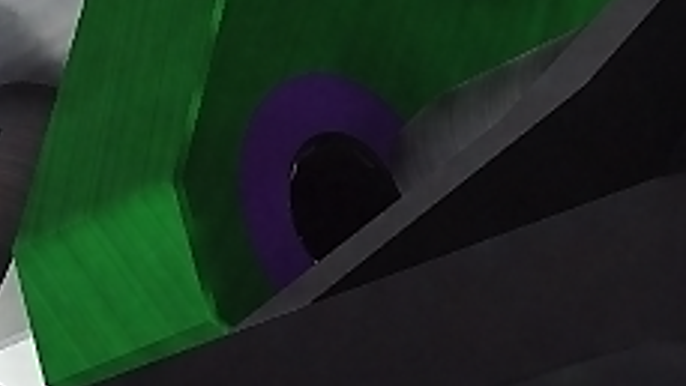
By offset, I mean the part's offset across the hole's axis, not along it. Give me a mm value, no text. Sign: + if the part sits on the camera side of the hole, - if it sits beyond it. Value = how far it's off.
-5
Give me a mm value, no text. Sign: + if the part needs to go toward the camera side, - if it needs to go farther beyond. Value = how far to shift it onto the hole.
5
